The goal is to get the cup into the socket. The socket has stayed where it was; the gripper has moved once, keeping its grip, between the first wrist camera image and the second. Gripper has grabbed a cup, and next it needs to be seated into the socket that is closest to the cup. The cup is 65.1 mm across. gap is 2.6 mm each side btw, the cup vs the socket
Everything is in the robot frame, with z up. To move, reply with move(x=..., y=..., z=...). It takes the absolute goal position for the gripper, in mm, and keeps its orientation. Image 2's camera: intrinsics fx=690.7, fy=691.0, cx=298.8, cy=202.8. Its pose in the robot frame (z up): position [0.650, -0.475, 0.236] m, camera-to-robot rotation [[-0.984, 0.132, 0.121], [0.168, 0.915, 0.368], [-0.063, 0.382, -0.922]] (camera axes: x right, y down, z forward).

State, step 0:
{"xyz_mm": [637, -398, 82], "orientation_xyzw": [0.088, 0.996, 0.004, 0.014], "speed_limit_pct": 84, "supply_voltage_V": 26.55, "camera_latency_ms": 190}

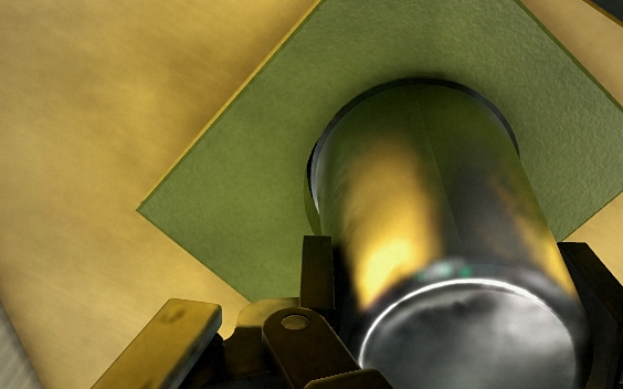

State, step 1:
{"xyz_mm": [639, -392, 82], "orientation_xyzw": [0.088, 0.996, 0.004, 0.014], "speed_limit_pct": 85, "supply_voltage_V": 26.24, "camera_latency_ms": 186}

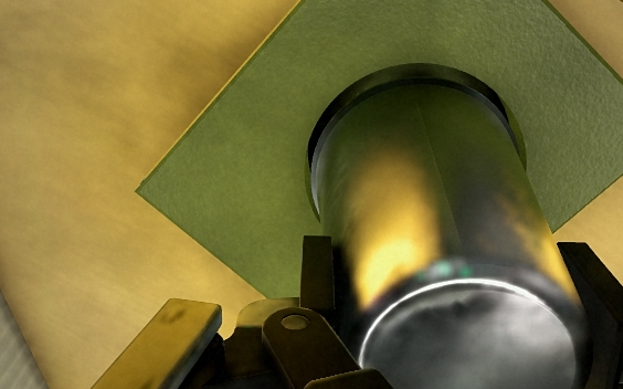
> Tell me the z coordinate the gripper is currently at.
82

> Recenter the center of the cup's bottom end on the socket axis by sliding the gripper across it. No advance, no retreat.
move(x=639, y=-392, z=82)

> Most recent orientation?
[0.088, 0.996, 0.004, 0.014]
